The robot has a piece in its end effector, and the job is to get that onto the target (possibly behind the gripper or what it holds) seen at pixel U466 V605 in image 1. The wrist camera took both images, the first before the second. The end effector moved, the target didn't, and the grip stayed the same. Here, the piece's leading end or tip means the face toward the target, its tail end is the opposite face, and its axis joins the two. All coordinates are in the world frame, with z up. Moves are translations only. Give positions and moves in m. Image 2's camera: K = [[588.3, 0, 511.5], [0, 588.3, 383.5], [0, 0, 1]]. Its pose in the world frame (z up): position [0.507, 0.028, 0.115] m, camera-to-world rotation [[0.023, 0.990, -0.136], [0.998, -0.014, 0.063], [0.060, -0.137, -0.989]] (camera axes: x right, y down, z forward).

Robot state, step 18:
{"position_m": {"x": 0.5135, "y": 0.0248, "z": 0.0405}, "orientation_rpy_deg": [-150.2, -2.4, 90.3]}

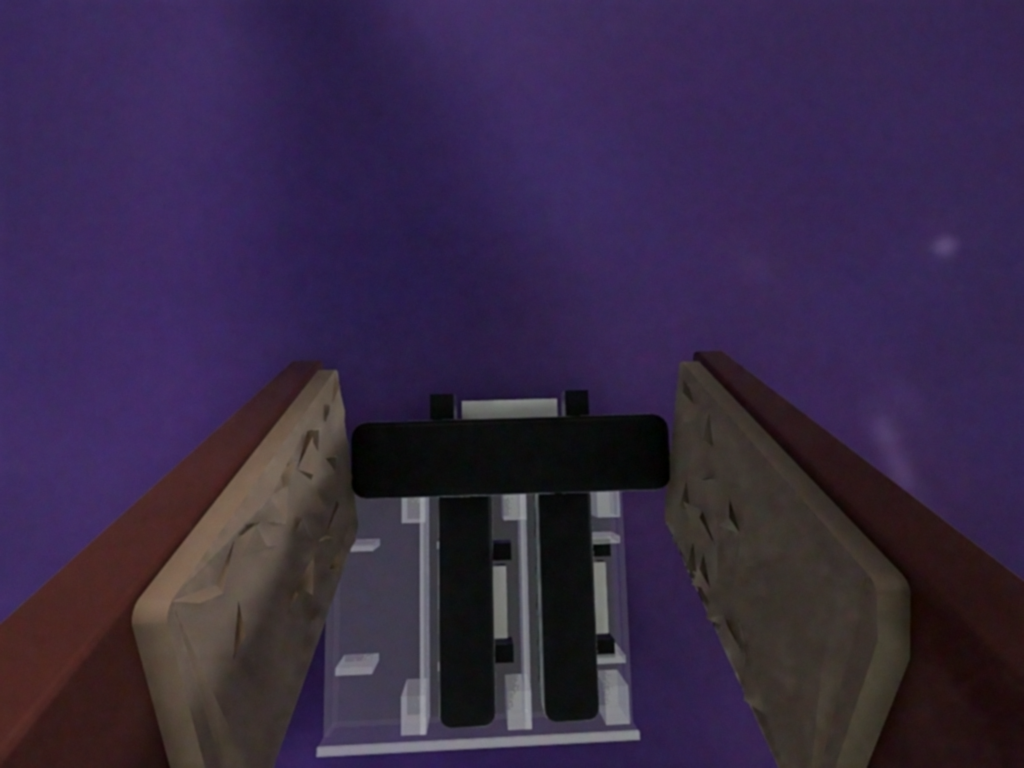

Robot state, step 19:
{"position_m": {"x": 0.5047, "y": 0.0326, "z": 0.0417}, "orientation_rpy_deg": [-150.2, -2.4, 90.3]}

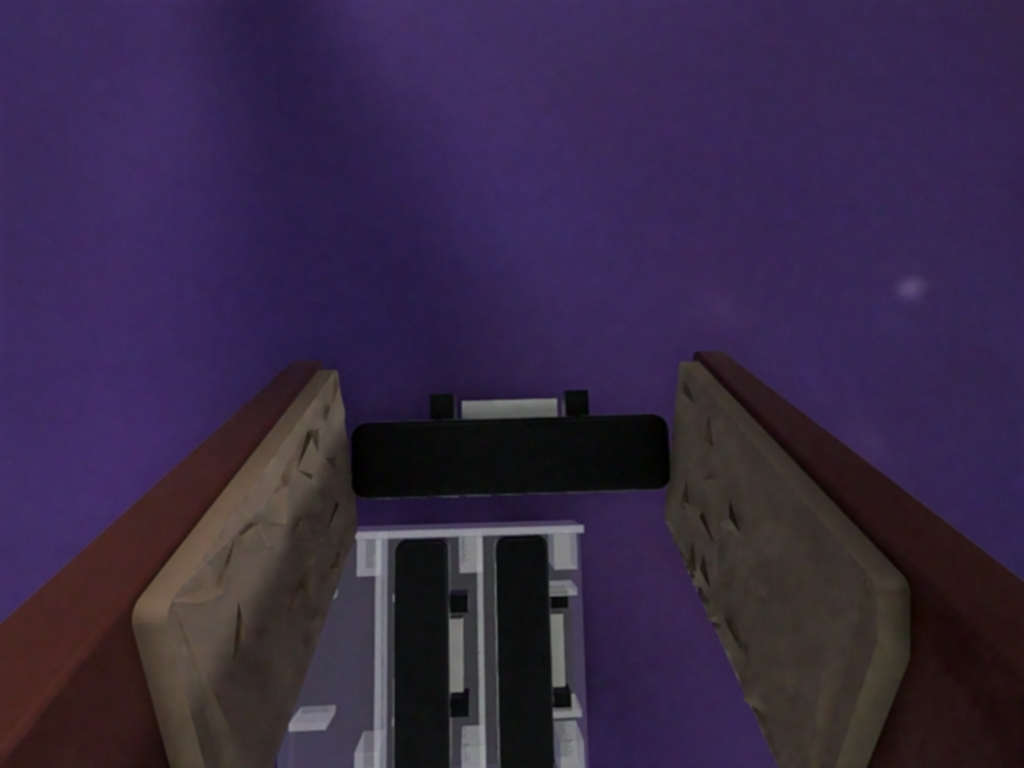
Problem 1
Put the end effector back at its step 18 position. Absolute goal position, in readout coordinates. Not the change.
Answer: {"x": 0.5135, "y": 0.0248, "z": 0.0405}
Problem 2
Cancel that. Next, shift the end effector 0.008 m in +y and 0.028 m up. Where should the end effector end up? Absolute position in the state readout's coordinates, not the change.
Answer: {"x": 0.5047, "y": 0.0406, "z": 0.0697}
